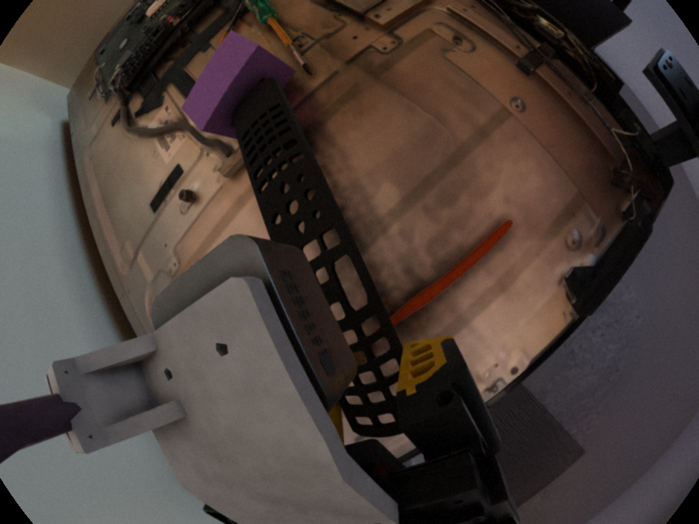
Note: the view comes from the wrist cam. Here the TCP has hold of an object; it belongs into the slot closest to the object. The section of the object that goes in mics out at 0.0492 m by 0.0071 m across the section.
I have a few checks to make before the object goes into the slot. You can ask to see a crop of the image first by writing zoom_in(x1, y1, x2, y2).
zoom_in(140, 0, 480, 340)
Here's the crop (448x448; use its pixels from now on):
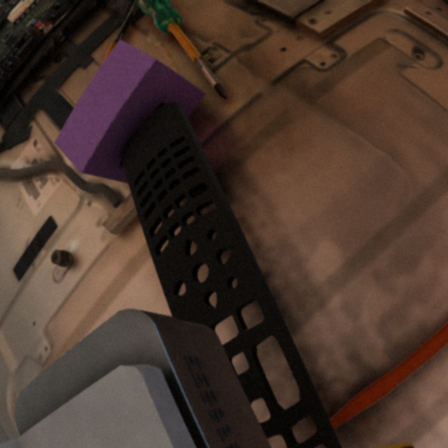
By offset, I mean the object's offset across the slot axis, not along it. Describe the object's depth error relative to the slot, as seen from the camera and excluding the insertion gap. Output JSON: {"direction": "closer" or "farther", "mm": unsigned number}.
{"direction": "closer", "mm": 8}
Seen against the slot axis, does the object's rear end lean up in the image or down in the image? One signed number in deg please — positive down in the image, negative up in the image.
+18
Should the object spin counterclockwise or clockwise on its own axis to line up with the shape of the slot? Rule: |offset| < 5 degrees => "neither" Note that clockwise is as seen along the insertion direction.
neither
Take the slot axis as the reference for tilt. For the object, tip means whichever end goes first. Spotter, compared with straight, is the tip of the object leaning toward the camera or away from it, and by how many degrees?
Away from the camera, 8°
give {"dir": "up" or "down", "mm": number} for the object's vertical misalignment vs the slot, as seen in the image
{"dir": "up", "mm": 8}
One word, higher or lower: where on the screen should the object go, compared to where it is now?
lower
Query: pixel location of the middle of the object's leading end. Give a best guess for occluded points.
(146, 123)
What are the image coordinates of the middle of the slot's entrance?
(141, 136)
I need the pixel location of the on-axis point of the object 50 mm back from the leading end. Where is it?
(166, 177)
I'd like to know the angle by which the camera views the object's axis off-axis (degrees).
40 degrees
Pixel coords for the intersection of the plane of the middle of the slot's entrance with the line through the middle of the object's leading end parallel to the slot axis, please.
(143, 121)
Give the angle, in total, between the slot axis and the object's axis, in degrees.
20 degrees
